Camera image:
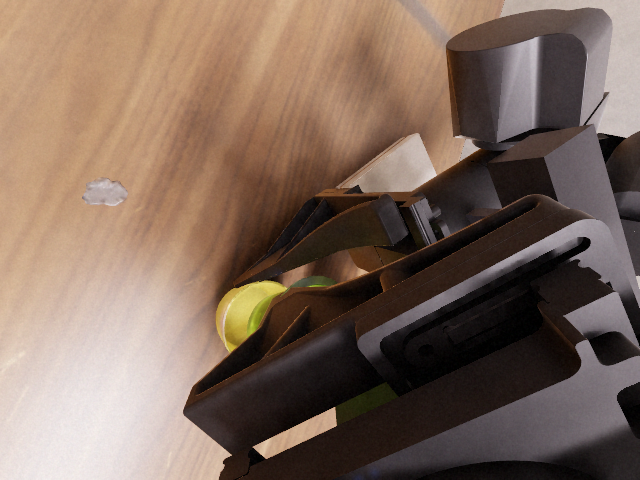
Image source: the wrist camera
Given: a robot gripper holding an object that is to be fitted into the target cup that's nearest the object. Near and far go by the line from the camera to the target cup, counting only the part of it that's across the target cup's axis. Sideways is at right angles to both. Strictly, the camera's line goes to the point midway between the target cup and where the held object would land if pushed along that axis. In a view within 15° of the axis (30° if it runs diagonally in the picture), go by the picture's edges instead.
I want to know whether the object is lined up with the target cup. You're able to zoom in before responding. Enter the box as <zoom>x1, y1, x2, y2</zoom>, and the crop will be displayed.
<zoom>170, 260, 320, 410</zoom>
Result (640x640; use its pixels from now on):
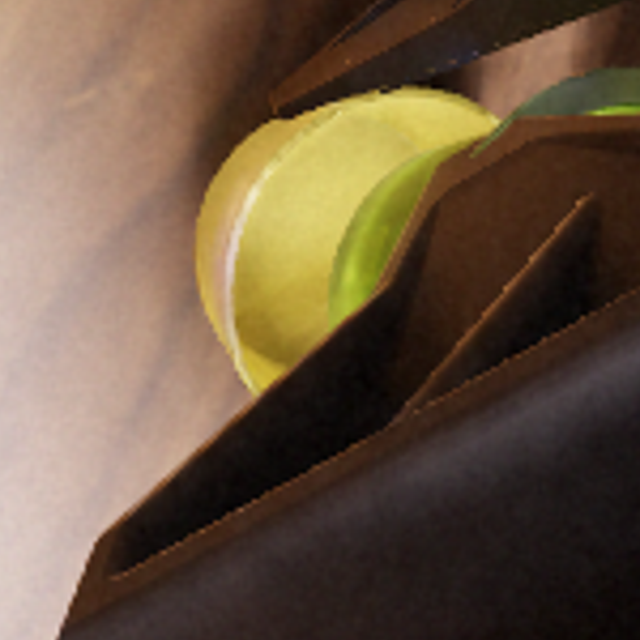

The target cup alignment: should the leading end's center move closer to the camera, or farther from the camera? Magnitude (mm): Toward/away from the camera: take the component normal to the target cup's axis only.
2 mm farther

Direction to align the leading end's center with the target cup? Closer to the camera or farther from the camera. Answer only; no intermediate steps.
farther

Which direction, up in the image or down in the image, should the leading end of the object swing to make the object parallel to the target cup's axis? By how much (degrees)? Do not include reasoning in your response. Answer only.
8° up

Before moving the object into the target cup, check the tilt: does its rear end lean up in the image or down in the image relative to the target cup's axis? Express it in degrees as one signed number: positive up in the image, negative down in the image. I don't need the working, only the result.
8
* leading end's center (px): x=458, y=295
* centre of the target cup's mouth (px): x=401, y=270
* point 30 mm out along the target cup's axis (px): x=502, y=314
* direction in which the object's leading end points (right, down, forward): [-0.65, 0.11, 0.75]
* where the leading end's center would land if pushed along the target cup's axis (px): x=387, y=264
